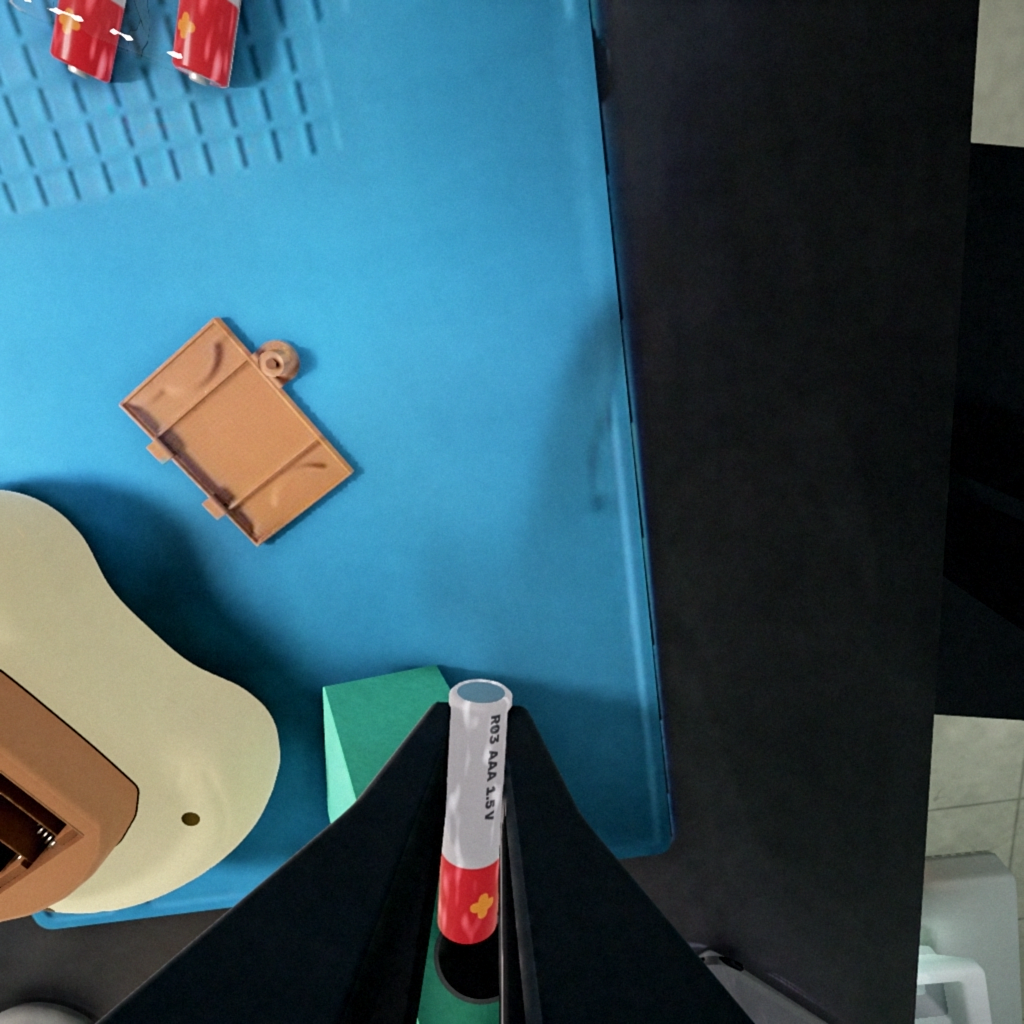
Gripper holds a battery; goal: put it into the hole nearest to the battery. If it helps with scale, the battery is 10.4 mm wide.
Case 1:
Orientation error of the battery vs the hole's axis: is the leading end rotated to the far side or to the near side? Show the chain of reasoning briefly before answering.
If it were straight, the battery would be seen about 36° from end-on
It's seen about 47° from end-on
Its tail end leans 47 - 36 = 11° to the far side, so its leading end points to the near side
Final answer: Near side
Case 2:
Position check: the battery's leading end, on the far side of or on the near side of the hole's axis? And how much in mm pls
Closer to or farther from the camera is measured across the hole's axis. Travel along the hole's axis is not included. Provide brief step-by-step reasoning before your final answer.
Leading end at (466, 927), hole at (481, 952)
Gap along the axis ≈ 2.1 mm
Pushed straight in, it lands at (466, 935)
Its miss has a component of 16.4 px to the far side
Scale that way ≈ 5.74 px/mm
Offset = 16.4 / 5.74 = 2.9 mm
Final answer: 2.9 mm to the far side
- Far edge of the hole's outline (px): (483, 911)
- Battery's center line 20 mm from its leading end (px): (473, 823)
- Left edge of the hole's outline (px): (438, 949)
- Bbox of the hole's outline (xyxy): [438, 911, 523, 999]
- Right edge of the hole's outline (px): (524, 955)
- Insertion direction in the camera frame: [-0.07, 0.93, 0.35]
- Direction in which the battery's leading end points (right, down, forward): [-0.06, 0.99, 0.15]
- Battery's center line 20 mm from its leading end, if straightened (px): (472, 841)
